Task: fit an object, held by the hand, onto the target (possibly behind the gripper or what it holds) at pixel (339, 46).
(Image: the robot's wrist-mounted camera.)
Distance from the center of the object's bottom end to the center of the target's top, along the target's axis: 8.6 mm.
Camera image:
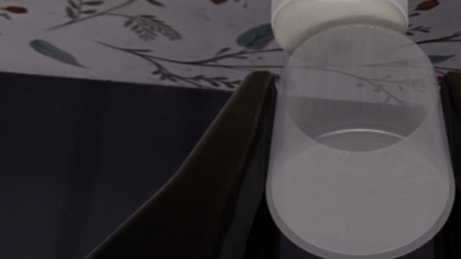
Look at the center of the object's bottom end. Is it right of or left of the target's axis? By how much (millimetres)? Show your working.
Leading end at [358, 93], target at [339, 46]
Gap along the axis ≈ 8.6 mm
Pushed straight on, it lands at [357, 47]
Its miss has a component of 17.6 px right
Scale that way ≈ 5.93 px/mm
Offset = 17.6 / 5.93 = 3.0 mm
Answer: 3.0 mm right
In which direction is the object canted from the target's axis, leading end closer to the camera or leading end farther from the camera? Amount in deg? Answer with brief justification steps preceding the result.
If it were straight, the object would be seen about 64° from end-on
It's seen about 34° from end-on
Its tail end leans 64 - 34 = 30° closer to the camera, so its leading end points farther from the camera
Answer: 30° farther
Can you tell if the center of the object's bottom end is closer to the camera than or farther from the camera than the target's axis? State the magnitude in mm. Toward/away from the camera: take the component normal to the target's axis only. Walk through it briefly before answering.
Leading end at [358, 93], target at [339, 46]
Gap along the axis ≈ 8.6 mm
Pushed straight on, it lands at [357, 47]
Its miss has a component of 1.1 px farther from the camera
Scale that way ≈ 2.98 px/mm
Offset = 1.1 / 2.98 = 0.4 mm
Answer: 0.4 mm farther
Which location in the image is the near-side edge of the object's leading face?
[358, 22]
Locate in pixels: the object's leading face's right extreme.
[438, 92]
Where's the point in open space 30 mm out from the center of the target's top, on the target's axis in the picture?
[340, 221]
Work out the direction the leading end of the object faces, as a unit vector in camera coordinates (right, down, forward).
[-0.01, -0.56, 0.83]
